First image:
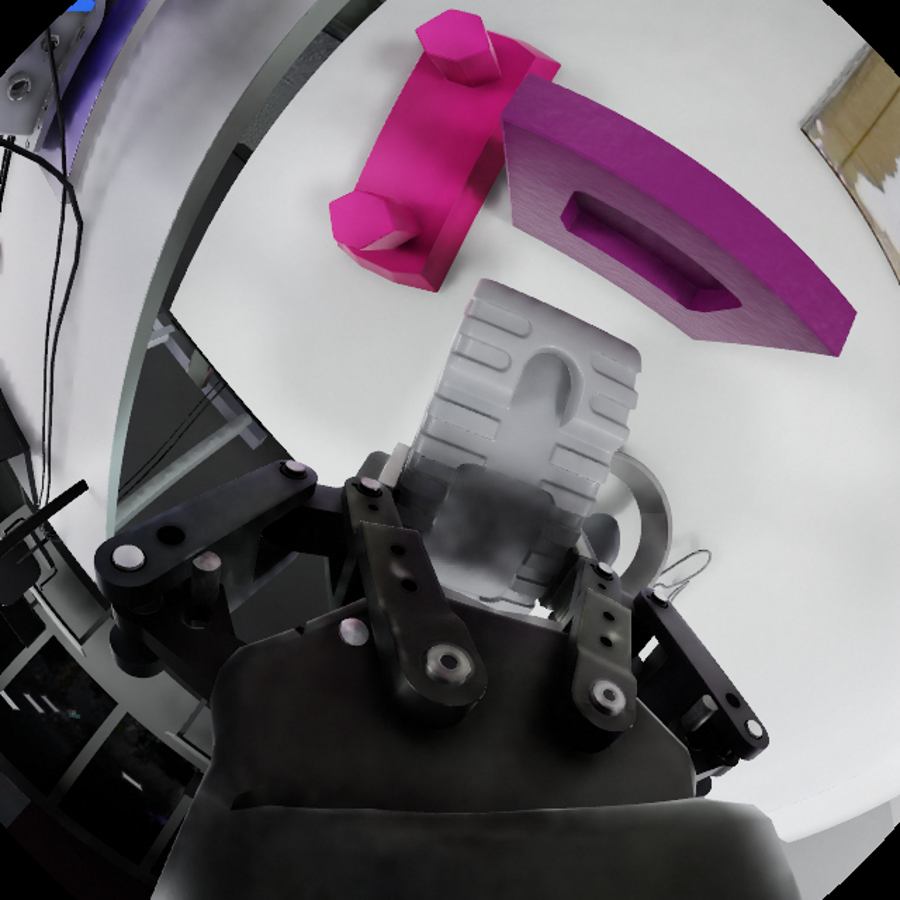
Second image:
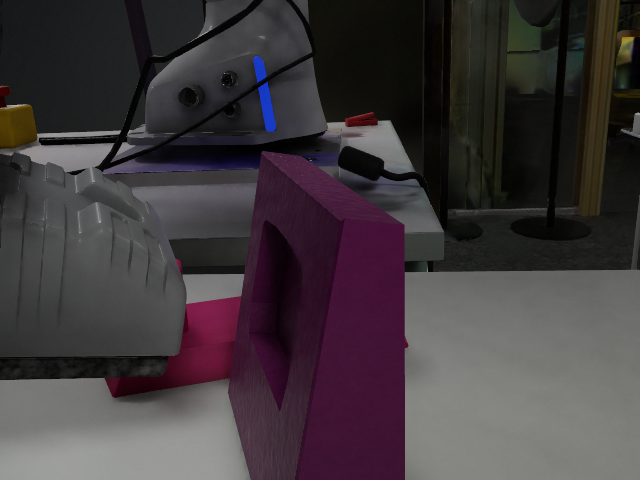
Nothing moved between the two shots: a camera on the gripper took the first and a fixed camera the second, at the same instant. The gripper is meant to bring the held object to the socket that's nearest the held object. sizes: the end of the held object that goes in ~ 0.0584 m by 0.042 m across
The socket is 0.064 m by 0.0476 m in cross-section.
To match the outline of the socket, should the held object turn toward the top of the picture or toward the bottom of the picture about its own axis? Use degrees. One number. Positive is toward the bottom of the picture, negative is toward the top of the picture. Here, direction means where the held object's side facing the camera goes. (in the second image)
-7
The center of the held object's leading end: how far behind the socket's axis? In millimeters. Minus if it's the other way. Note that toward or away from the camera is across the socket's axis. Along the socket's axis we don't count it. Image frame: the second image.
15.0
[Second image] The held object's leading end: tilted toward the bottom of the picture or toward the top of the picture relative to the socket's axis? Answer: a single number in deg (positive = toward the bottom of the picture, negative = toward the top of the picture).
-1
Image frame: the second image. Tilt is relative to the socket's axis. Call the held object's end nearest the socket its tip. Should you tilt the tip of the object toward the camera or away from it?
toward
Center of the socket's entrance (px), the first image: x=646, y=257
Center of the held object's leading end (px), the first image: x=560, y=311
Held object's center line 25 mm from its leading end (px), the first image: x=530, y=380
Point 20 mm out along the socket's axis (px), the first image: x=619, y=305
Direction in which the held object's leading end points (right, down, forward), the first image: [0.37, -0.88, -0.31]
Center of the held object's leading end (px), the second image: x=171, y=280
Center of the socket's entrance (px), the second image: x=271, y=302
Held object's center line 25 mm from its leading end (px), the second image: x=94, y=276
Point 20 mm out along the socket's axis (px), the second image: x=212, y=299
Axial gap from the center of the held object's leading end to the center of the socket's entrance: 32.3 mm
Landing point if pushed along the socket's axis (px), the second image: x=263, y=285
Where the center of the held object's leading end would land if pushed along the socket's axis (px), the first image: x=605, y=231
